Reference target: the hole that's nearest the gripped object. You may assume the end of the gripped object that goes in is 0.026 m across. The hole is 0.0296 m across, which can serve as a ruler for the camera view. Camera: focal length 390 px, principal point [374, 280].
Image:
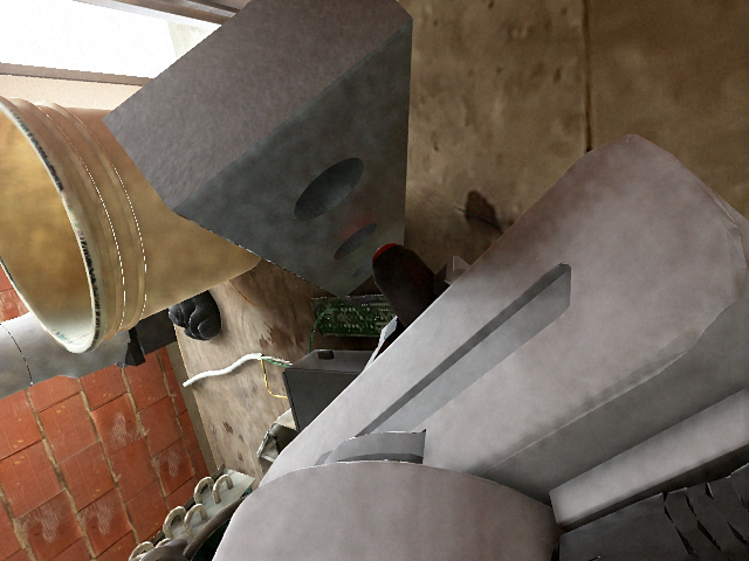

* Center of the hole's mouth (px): [355, 241]
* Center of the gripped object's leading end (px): [381, 249]
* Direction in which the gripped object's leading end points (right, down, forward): [-0.54, -0.75, 0.37]
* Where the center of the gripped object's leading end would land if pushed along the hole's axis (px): [365, 230]
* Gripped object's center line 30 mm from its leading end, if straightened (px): [418, 293]
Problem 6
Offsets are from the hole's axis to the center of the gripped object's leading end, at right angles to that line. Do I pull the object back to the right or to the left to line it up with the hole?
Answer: left
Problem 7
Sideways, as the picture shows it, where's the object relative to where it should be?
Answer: Too far right
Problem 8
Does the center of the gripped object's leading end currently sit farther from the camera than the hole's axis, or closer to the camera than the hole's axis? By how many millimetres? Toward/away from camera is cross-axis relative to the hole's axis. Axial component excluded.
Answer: Unclear from this view: somewhere between 9 mm closer and 2 mm farther. I'd look again from closer, or from another side.
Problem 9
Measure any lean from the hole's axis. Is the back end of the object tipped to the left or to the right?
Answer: left
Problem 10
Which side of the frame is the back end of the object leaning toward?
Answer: Left
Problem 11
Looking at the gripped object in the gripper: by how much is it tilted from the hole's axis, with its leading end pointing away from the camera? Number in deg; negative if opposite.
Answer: 14
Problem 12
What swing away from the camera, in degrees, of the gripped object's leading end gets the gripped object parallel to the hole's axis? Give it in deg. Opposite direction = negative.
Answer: -14
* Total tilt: 14°
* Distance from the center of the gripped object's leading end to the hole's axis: 9 mm
